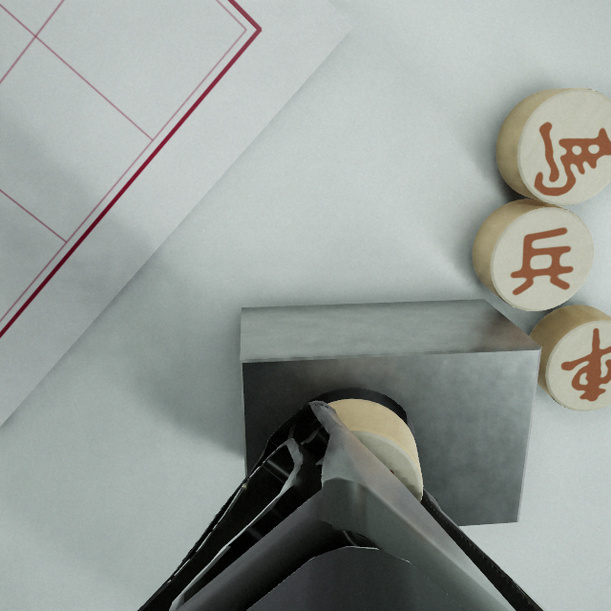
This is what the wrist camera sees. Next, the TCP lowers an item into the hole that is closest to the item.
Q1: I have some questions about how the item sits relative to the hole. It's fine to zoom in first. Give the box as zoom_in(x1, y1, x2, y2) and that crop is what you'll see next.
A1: zoom_in(190, 270, 470, 550)
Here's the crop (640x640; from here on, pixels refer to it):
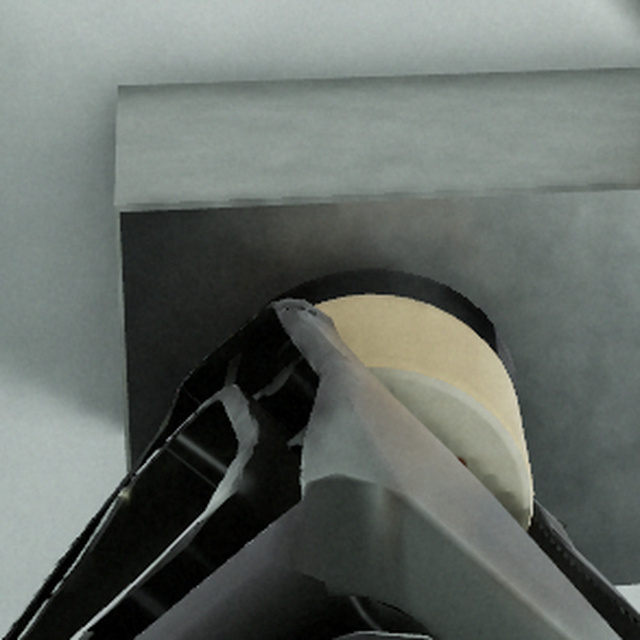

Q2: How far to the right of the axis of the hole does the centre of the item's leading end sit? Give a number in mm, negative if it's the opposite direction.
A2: 1.0
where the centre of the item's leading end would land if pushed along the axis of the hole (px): [364, 385]
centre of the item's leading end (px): [374, 415]

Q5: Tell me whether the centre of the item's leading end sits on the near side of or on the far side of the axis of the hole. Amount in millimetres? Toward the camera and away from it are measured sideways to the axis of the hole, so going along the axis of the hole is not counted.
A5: near side, 2.7 mm
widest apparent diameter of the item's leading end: 285 px
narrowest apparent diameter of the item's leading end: 244 px
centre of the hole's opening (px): [361, 412]
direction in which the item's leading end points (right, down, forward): [0.07, -0.33, 0.94]

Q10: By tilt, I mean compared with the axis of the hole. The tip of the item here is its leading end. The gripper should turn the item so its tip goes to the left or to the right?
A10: So the tip goes to the left.

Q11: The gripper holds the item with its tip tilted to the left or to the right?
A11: The tip is tilted to the right.
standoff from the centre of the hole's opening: 5.1 mm
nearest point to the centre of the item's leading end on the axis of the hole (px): [371, 444]
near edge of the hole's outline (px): [321, 276]
